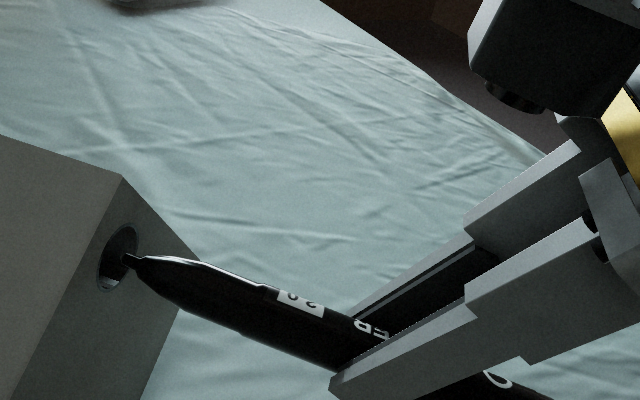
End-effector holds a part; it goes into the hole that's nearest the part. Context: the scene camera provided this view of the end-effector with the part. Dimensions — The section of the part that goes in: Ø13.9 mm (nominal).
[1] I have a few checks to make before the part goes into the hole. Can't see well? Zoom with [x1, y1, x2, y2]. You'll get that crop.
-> [40, 100, 290, 350]
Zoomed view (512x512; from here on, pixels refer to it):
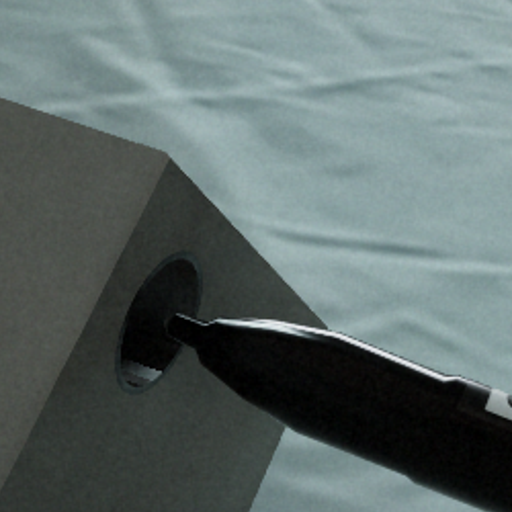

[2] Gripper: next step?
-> Tilt the part's tail end 2° up in the image and 10° toward the camera, pivoting on its leading end. Then guide it straight in.
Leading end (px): x=163, y=320
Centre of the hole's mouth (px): x=161, y=322
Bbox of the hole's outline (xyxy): [120, 258, 198, 387]
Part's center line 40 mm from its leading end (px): x=449, y=434
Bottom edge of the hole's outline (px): x=133, y=387
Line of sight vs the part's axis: 75°
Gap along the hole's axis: 0.0 cm
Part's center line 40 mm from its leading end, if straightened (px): x=449, y=421
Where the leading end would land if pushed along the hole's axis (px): x=161, y=320
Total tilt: 10°
